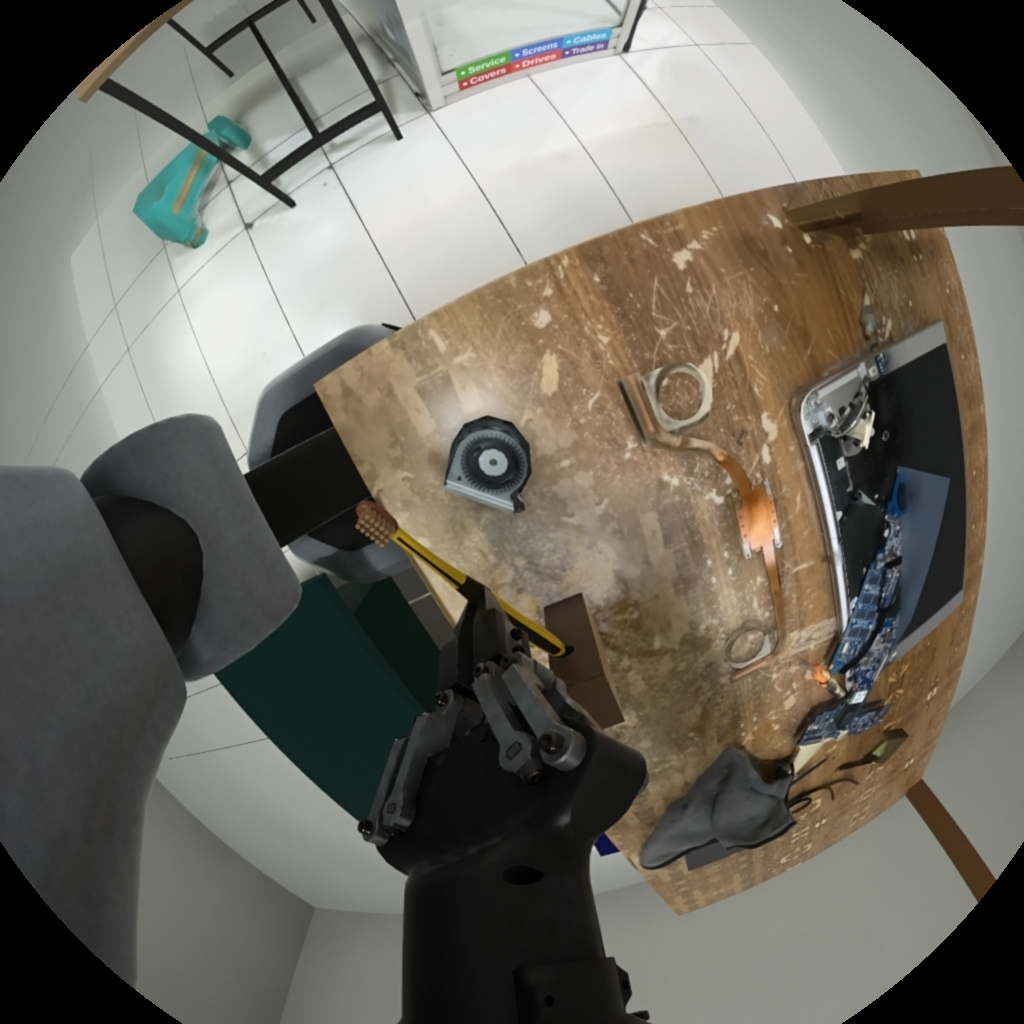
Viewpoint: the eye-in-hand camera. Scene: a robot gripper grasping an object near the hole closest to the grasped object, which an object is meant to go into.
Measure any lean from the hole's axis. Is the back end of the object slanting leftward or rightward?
It slants leftward.
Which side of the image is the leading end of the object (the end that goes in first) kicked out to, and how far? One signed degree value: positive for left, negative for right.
-21°
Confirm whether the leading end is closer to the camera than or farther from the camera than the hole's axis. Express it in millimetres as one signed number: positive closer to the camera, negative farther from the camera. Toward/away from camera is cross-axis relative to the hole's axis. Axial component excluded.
4.9
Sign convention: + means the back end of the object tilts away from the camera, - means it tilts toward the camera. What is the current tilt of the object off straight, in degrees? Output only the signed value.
-13
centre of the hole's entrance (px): [564, 651]
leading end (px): [562, 652]
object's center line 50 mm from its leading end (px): [503, 612]
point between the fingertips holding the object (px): [481, 592]
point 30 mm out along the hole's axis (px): [545, 612]
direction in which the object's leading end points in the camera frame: [0.67, 0.60, 0.44]
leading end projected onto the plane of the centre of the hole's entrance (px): [564, 656]
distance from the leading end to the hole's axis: 5.0 mm
